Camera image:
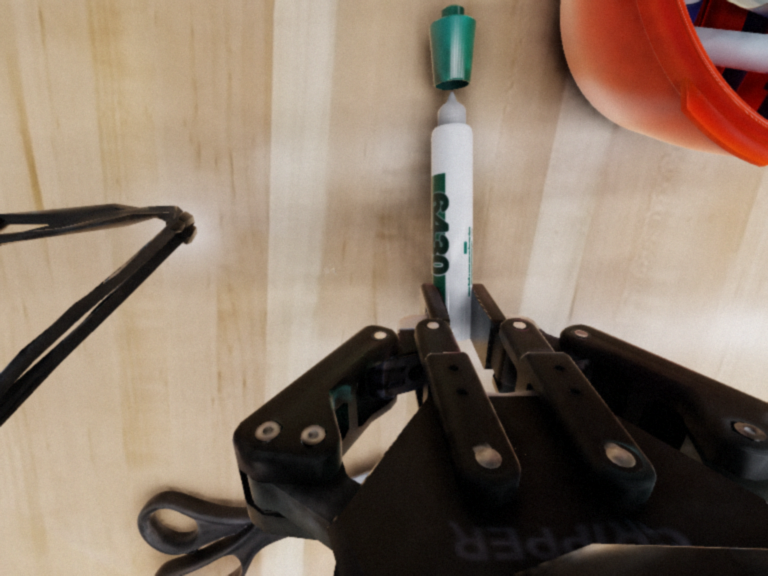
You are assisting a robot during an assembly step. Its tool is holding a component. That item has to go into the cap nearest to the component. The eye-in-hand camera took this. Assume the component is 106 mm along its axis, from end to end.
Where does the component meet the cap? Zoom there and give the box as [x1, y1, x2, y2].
[390, 40, 550, 200]
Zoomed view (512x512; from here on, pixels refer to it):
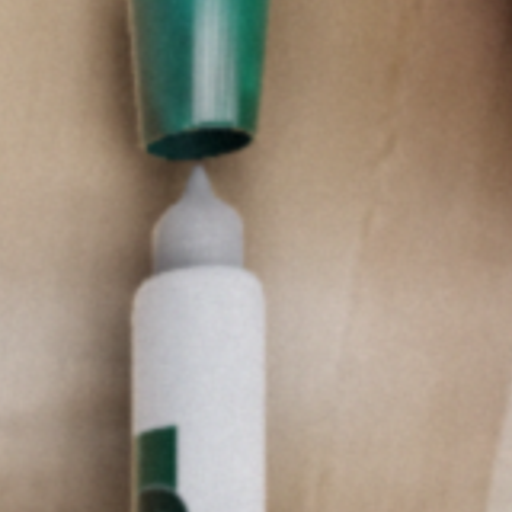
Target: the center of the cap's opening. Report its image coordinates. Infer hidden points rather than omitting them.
x=198, y=144
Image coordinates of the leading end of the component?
x=197, y=167
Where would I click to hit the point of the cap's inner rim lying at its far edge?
x=198, y=159
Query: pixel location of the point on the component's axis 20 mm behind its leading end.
x=197, y=324
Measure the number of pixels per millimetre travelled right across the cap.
7.7
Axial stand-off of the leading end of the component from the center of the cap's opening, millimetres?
3.2 mm
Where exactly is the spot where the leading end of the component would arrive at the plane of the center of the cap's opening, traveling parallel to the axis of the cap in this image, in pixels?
x=198, y=140
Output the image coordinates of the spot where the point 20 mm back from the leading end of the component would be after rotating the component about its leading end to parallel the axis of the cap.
x=196, y=328
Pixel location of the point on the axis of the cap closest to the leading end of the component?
x=198, y=171
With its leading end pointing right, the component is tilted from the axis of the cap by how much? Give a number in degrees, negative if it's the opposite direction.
0
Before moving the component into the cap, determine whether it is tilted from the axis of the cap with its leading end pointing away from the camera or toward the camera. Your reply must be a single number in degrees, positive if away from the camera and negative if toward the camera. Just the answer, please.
8
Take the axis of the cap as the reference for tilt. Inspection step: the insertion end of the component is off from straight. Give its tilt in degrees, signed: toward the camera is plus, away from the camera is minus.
-8°
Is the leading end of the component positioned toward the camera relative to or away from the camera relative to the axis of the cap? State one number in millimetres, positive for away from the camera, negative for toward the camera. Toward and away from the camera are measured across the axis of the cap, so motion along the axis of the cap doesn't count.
-1.8
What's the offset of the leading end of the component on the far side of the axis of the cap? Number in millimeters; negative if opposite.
-1.8
